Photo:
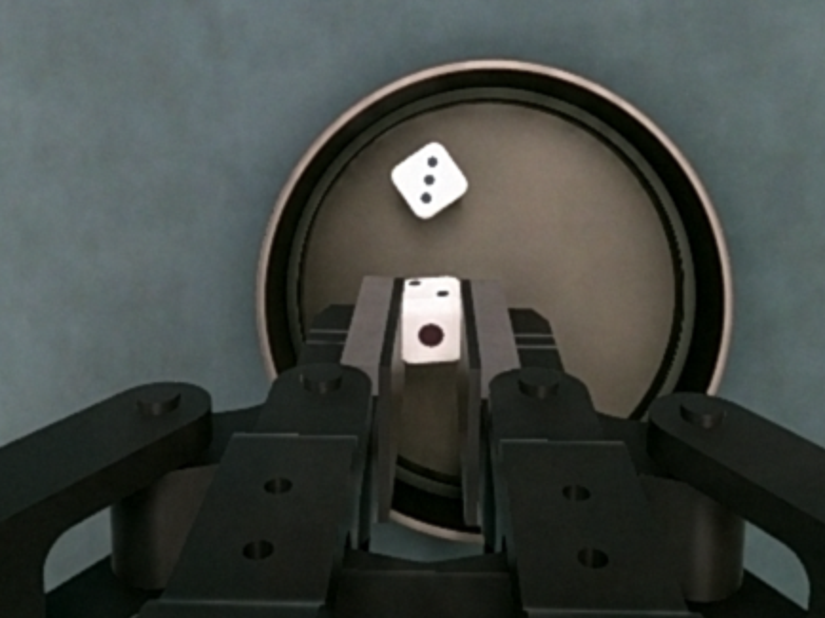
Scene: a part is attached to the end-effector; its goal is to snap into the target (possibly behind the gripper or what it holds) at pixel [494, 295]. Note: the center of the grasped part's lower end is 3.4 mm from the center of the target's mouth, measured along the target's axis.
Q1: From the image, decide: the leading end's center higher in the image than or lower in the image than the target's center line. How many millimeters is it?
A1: lower, 1.0 mm

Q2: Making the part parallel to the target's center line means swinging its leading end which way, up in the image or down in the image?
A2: down

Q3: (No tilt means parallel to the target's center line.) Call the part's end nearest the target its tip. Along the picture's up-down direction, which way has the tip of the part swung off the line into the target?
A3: Upward

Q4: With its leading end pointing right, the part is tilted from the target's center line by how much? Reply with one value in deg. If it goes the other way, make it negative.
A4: 0.5
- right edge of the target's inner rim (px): (725, 296)
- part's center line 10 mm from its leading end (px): (431, 332)
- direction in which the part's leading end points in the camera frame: [0.01, -0.25, 0.97]
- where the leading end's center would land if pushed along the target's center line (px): (431, 301)
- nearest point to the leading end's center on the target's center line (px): (495, 297)
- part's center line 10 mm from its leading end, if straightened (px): (431, 310)
